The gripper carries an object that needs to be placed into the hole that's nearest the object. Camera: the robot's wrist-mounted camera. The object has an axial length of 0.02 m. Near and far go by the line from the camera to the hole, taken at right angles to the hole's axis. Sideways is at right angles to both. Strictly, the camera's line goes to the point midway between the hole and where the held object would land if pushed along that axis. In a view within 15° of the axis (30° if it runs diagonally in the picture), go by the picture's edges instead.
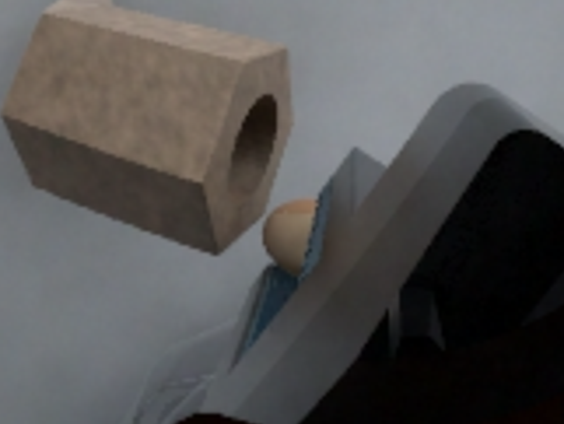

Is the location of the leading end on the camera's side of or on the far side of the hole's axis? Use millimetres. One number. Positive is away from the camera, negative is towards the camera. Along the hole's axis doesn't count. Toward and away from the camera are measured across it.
+6
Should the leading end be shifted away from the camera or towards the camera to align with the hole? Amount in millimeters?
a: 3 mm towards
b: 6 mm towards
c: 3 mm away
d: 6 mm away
b
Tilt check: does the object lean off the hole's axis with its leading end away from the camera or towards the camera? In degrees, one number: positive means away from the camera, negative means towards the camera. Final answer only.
+2
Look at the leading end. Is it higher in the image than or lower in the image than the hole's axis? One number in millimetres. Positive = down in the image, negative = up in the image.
+11
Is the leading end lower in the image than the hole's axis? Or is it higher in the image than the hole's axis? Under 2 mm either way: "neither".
lower
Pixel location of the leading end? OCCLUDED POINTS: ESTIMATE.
(265,224)
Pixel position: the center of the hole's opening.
(254,148)
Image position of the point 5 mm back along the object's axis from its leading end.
(294,233)
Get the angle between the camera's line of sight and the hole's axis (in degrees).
70°
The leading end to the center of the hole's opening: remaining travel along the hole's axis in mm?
3 mm
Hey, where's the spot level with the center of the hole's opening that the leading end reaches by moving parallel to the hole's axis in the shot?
(247,219)
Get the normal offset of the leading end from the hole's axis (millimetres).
12 mm
